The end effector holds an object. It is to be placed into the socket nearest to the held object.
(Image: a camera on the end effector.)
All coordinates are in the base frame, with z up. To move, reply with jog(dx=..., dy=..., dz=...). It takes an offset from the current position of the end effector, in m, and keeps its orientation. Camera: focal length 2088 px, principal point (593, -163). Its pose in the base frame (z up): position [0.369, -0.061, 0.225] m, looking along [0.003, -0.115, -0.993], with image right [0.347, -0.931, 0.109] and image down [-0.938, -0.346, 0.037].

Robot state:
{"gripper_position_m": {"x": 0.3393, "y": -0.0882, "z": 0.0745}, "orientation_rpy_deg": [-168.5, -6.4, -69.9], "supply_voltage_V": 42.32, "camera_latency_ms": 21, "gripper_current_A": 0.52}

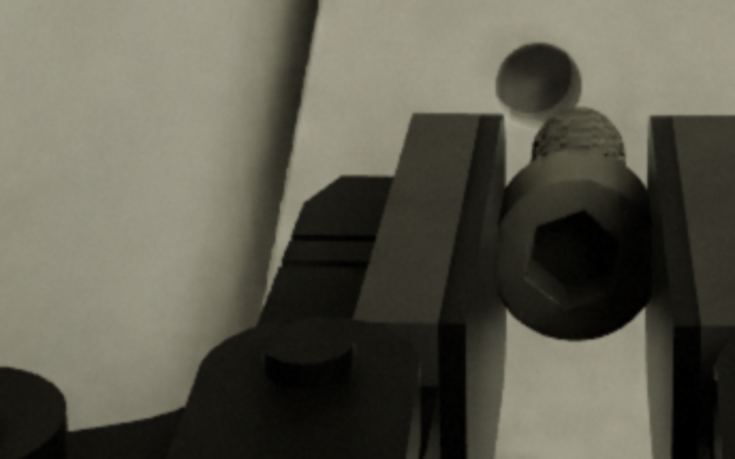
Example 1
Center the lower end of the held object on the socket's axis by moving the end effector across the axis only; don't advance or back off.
jog(dx=0.0001, dy=0.0007, dz=0.0000)

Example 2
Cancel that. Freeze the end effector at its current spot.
jog(dx=0.0000, dy=0.0000, dz=0.0000)
